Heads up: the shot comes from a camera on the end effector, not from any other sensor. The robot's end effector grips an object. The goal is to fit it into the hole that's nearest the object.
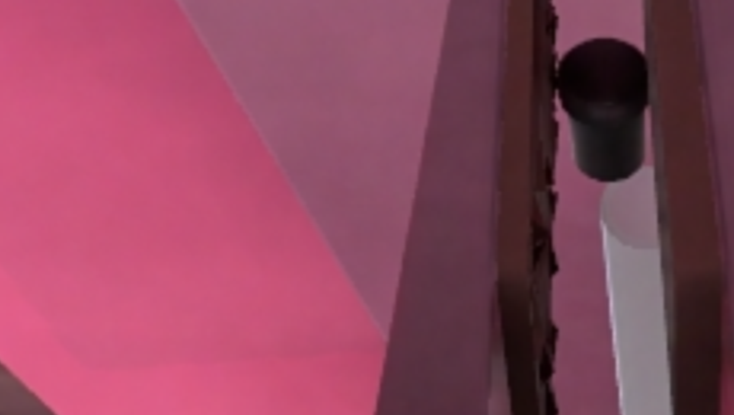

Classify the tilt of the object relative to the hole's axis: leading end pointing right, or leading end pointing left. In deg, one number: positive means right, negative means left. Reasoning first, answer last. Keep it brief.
Leading end at (609, 152)
10 mm back along its center line: (603, 80)
If it were straight, that would be at (603, 85)
The difference has a component of 1.2 px right
At about 10.97 px/mm, that's 1.2 / 10.97 = 0.1 mm
Its back end leans asin(0.1 / 10) = 1° that way, so its leading end points left
Answer: -1
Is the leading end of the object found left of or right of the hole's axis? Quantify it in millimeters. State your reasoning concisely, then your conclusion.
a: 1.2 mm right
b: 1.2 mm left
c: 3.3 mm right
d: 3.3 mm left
Leading end at (609, 152), hole at (647, 207)
Gap along the axis ≈ 9.1 mm
Pushed straight in, it lands at (614, 207)
Its miss has a component of 32.9 px left
Scale that way ≈ 10.03 px/mm
Offset = 32.9 / 10.03 = 3.3 mm
Answer: d
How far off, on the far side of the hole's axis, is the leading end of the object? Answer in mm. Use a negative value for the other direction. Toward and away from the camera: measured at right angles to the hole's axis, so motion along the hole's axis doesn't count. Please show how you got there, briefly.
Leading end at (609, 152), hole at (647, 207)
Gap along the axis ≈ 9.1 mm
Pushed straight in, it lands at (614, 207)
Its miss has a component of 2.0 px away from the camera
Scale that way ≈ 8.75 px/mm
Offset = 2.0 / 8.75 = 0.2 mm
Answer: 0.2
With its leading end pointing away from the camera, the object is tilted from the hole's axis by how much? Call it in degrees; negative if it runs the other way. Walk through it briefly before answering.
If it were straight, the object would be seen about 36° from end-on
It's seen about 40° from end-on
Its back end leans 40 - 36 = 4° away from the camera, so its leading end points toward the camera
Answer: -4
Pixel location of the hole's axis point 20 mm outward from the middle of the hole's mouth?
(638, 78)
